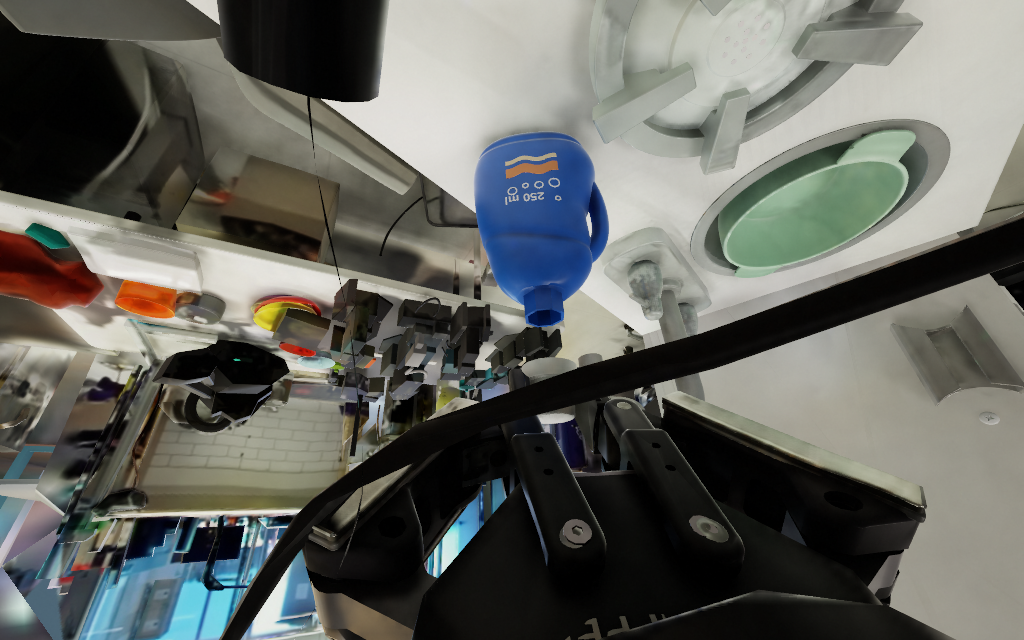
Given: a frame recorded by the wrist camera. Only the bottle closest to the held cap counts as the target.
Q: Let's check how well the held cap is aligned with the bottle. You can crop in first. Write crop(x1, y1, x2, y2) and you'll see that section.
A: crop(460, 230, 660, 430)
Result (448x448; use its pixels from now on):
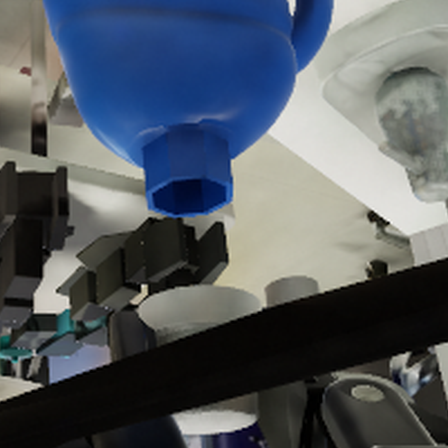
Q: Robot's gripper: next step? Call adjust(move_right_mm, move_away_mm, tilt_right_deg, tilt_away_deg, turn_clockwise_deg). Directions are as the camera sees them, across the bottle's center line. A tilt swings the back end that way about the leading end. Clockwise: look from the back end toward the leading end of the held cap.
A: adjust(0.4, -1.0, 1, 0, 0)
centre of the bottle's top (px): x=189, y=197
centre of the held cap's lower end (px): x=199, y=306
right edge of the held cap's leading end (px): x=262, y=301
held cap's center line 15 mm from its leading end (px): x=205, y=379
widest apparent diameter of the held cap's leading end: 123 px
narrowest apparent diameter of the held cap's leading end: 43 px
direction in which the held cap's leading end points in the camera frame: [-0.04, -0.88, 0.47]
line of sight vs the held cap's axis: 69.8°
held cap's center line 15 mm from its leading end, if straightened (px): x=206, y=379
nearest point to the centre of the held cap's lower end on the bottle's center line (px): x=201, y=304
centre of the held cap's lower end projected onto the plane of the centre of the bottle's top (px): x=187, y=199
